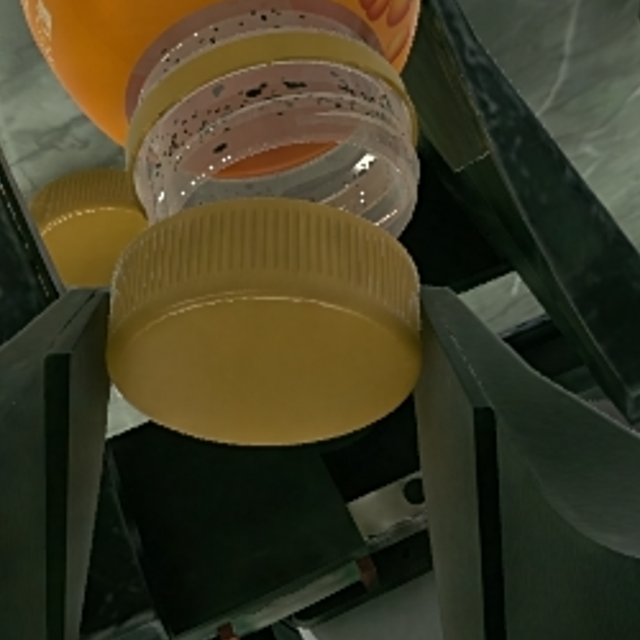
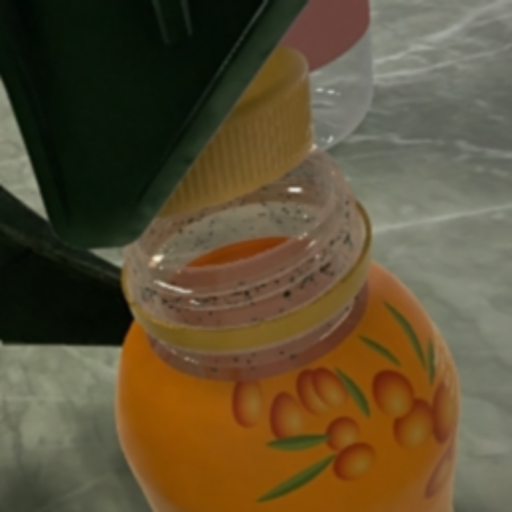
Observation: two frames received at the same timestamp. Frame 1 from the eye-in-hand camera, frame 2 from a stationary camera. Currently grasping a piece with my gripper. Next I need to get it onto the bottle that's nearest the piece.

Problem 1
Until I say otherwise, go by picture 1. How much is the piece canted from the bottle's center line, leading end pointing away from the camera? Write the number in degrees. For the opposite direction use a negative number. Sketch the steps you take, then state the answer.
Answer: If it were straight, the piece would be seen about 58° from end-on
It's seen about 56° from end-on
Its tail end leans 58 - 56 = 2° towards the camera, so its leading end points away from the camera
Answer: 2
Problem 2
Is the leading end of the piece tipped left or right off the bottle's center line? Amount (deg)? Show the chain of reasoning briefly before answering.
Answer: Leading end at (266, 291)
10 mm back along its center line: (265, 357)
If it were straight, that would be at (281, 356)
The difference has a component of 16.1 px left
At about 7.89 px/mm, that's 16.1 / 7.89 = 2.0 mm
Its tail end leans asin(2.0 / 10) = 12° that way, so its leading end points right
Answer: right, 12 deg
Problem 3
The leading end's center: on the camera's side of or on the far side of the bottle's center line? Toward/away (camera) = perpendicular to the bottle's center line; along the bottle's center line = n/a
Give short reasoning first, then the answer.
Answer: Picture 1: leading end at (266, 291), bottle at (292, 222)
Picture 2: leading end at (181, 165), bottle at (225, 202)
Let g be the gap along the axis, d the offset away from picture 1's camera, and s the offset to the right in picture 1
s ≈ -5.5 mm
In picture 1 it looks 8.1 mm out along the axis: 0.81 g + 0.58 d + 0.01 s = 8.1
In picture 2 it looks -5.4 mm across the axis (right is positive): -0.99 d - 0.15 s = -5.4
Solving: g = 5.6 mm, d = 6.3 mm
Answer: far side
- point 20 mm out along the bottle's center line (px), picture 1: (326, 352)
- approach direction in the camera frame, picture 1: [-0.22, -0.76, 0.61]
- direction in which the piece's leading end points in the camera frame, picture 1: [-0.02, -0.76, 0.65]
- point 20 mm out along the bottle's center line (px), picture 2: (200, 94)
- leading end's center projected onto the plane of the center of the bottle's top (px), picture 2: (188, 191)
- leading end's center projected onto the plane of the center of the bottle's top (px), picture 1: (258, 258)
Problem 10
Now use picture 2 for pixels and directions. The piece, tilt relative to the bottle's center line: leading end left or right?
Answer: left
